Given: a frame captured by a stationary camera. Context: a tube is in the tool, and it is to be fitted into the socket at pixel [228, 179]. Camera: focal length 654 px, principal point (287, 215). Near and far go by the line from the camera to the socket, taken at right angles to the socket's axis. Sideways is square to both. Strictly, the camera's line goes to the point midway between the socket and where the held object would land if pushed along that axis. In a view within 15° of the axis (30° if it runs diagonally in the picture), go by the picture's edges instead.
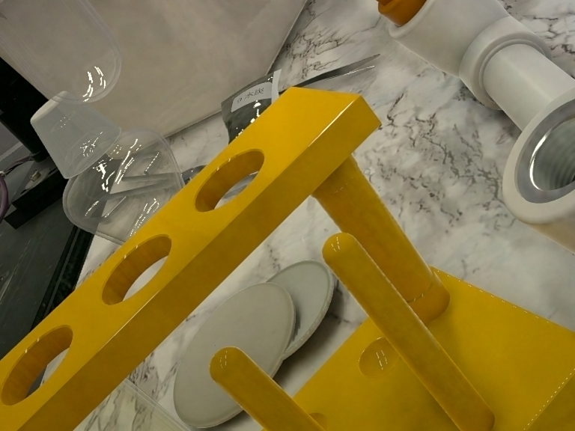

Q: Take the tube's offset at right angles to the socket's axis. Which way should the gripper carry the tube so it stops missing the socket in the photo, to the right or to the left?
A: It should carry it to the right.

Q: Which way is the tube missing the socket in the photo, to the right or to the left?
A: It's missing it to the left.

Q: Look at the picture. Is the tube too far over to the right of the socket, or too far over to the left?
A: left

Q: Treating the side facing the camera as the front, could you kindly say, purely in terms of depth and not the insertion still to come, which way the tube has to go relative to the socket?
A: Toward the back

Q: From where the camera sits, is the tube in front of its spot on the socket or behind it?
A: in front

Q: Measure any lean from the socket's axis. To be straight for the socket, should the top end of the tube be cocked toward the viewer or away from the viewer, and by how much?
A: Toward the viewer, 8°
